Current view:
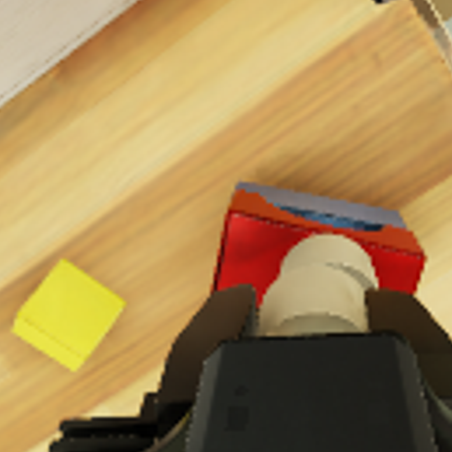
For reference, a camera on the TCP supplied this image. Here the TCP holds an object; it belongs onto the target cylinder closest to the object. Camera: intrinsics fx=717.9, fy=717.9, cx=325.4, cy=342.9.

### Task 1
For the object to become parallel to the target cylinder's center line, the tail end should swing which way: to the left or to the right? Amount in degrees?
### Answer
right, 1 deg

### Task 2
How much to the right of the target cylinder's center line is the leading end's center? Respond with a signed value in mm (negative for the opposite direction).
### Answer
-3.6

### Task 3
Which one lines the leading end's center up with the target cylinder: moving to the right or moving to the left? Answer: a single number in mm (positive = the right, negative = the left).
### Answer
3.6

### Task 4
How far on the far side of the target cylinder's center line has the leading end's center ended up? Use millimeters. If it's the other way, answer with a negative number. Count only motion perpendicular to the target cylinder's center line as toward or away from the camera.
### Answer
-2.1

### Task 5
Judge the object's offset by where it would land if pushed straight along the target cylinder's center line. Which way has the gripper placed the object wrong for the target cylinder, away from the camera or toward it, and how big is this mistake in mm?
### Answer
Toward the camera, 2.1 mm.
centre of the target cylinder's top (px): x=330, y=315
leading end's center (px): x=316, y=318
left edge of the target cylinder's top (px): x=275, y=318
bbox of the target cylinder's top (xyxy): [275, 262, 384, 364]
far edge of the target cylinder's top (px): x=333, y=364
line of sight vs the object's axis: 24 deg
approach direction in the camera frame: [-0.03, -0.40, 0.92]
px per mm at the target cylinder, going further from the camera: 3.6
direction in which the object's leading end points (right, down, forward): [-0.02, -0.43, 0.90]
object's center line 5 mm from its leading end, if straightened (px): x=316, y=325
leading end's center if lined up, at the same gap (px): x=331, y=324
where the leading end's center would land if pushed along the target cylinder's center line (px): x=315, y=308
